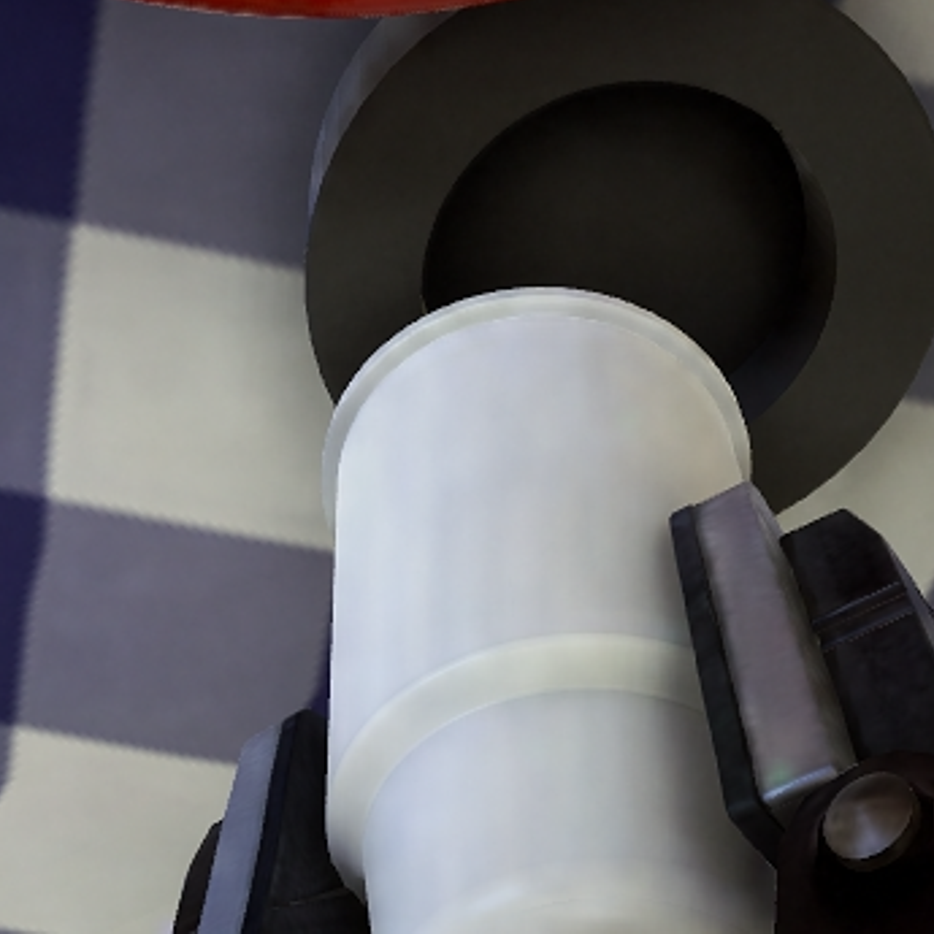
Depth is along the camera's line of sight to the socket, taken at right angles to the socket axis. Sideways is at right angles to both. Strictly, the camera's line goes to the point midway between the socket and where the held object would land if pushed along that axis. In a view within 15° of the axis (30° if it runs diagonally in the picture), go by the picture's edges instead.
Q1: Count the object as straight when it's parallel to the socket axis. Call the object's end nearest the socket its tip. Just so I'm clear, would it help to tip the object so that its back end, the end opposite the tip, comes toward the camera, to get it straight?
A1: Yes

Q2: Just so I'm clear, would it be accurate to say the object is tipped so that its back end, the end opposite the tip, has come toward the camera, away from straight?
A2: No

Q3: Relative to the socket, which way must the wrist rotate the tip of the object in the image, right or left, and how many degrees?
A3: Left, 4 degrees

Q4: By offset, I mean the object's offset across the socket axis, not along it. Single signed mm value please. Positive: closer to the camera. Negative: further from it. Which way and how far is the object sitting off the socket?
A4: -11.2

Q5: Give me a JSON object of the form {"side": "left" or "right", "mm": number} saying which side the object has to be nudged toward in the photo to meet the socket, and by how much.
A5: {"side": "right", "mm": 16.2}

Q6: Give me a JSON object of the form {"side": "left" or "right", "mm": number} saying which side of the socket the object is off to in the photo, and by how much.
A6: {"side": "left", "mm": 16.2}

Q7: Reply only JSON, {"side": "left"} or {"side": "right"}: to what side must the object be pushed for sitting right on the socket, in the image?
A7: {"side": "right"}
